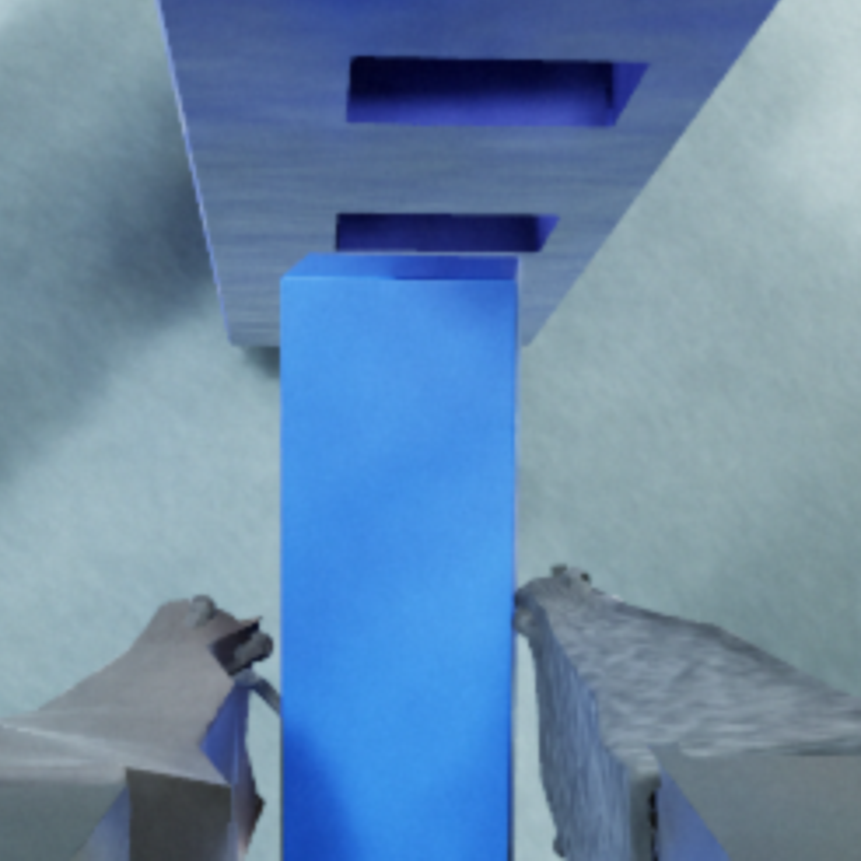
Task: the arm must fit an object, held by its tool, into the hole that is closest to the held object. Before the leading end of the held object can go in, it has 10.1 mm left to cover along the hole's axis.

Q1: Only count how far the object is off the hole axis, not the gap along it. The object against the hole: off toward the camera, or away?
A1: away

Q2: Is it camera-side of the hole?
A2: No.

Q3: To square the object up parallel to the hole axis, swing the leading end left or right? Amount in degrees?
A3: Left, 1°

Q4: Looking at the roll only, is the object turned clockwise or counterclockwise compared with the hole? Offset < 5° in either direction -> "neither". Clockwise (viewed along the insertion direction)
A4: Counterclockwise

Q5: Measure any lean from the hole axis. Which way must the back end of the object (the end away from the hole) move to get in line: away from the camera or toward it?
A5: Toward it

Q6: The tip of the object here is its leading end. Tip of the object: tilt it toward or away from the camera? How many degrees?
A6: Away, 17°

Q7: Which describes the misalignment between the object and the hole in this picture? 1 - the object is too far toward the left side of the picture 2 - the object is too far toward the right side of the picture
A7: 1

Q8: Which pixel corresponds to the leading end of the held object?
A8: [406, 265]

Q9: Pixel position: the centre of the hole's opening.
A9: [490, 94]

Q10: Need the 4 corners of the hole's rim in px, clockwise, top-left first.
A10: [350, 55], [651, 62], [612, 127], [345, 123]

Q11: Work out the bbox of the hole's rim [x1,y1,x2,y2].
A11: [345, 55, 651, 127]

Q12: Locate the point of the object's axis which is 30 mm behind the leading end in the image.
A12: [403, 735]

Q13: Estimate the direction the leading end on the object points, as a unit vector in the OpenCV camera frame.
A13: [0.02, -0.99, -0.13]

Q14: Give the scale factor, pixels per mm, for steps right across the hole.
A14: 16.3

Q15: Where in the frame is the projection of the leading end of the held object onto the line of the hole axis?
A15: [492, 256]

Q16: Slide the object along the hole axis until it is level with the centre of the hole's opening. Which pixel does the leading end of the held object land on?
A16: [406, 106]
